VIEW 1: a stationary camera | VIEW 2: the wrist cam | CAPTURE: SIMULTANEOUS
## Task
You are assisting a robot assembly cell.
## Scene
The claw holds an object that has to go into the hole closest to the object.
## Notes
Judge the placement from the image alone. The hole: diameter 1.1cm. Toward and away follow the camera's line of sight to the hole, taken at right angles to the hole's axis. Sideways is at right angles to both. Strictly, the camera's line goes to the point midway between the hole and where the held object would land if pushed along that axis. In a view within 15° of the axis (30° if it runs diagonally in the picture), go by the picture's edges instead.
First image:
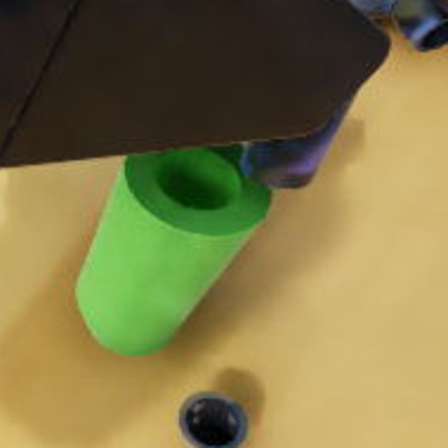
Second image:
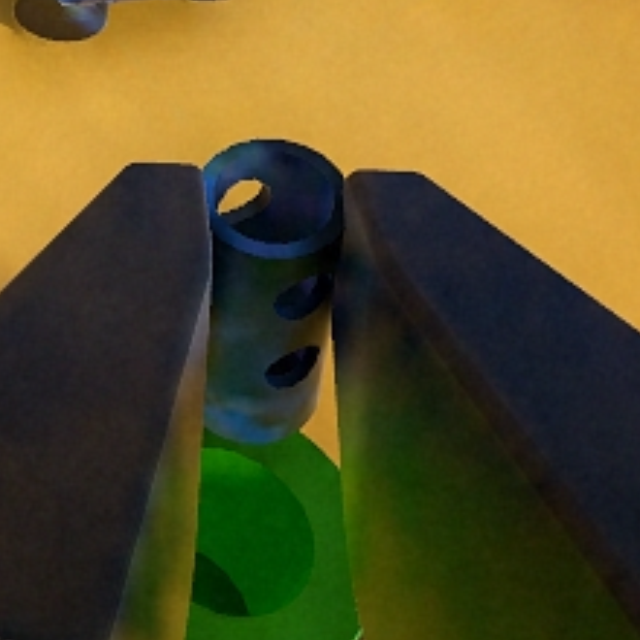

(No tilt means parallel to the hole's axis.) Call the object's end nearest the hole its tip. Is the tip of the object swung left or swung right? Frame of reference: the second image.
It's swung right.
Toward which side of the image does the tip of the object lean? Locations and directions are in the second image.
Right
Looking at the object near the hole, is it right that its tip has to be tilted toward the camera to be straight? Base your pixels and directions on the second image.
Yes
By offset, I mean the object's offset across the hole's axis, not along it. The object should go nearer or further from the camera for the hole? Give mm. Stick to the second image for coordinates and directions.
Nearer, 8.0 mm.
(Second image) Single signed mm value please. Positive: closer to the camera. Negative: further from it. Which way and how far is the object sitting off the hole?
-8.0
